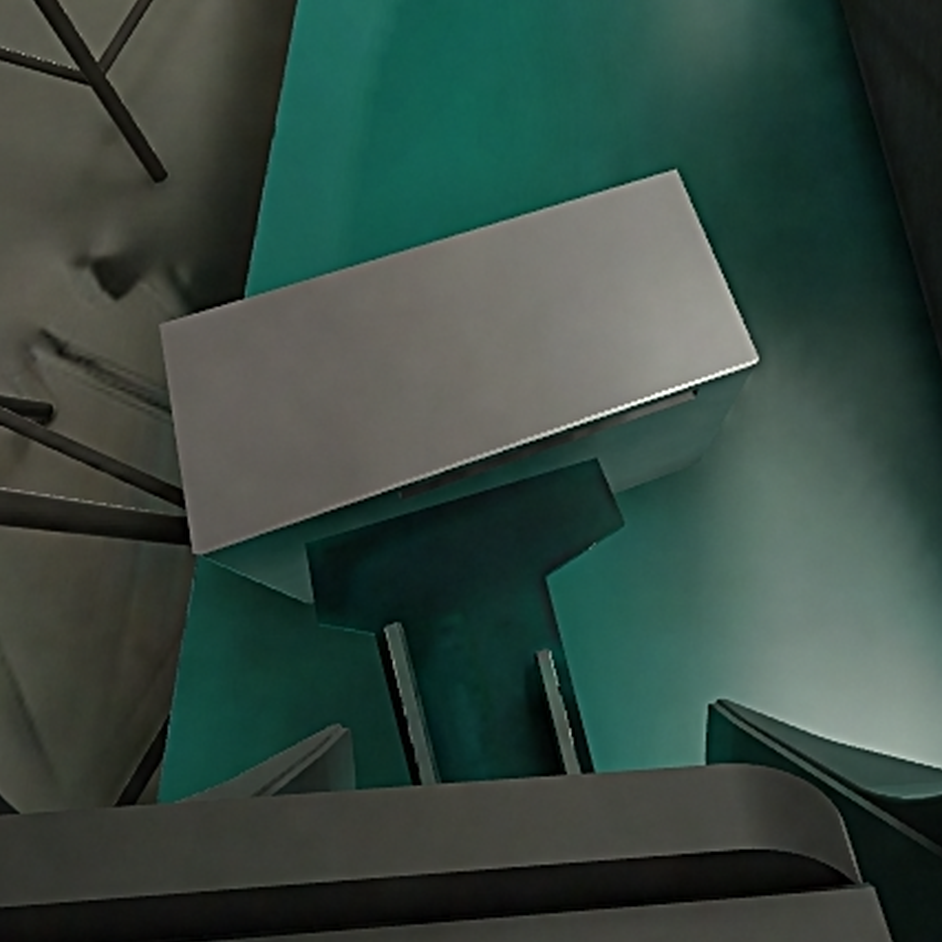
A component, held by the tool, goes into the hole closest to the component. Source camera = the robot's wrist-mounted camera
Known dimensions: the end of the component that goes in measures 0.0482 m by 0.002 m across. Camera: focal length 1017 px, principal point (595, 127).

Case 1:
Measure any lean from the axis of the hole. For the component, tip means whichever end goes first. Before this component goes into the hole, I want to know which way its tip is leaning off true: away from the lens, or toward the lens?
Away from the lens

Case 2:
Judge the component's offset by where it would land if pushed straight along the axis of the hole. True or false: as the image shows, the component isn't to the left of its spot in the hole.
False

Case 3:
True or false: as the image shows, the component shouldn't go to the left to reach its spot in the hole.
True

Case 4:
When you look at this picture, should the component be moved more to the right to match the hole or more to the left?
right

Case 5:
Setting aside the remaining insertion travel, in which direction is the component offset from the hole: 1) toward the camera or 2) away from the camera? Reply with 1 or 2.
1

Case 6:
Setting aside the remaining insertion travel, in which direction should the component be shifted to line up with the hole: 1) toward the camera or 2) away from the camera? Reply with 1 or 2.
2
